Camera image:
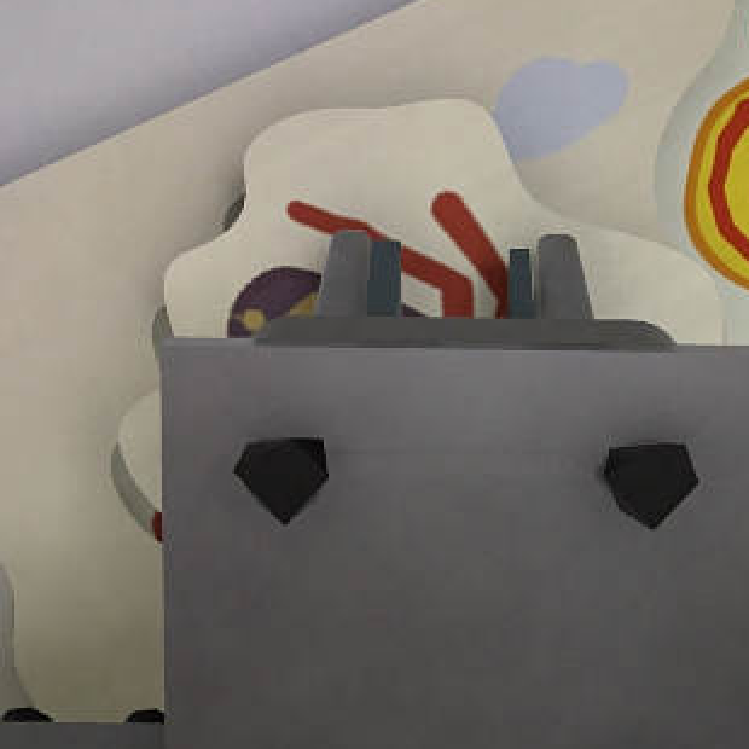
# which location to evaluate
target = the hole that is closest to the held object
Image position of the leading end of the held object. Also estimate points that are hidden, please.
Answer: (427, 393)
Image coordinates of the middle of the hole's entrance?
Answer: (382, 424)
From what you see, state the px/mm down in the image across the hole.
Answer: 8.0
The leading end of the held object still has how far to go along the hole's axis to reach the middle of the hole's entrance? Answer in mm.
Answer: Can't tell exactly from nearly end-on: about 21 to 44 mm. A look from the side would help.
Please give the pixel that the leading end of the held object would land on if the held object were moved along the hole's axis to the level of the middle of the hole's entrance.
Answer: (363, 391)
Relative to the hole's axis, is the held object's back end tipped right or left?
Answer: Left
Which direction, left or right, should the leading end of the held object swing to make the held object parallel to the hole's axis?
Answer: Left
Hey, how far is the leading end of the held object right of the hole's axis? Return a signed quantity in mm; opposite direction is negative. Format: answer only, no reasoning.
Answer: -2.4
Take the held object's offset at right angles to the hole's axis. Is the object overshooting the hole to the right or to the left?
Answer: left
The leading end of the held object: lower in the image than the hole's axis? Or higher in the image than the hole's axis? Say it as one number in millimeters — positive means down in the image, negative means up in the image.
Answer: -4.1
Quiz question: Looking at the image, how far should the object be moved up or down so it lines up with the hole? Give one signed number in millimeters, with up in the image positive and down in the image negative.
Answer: -4.1 mm
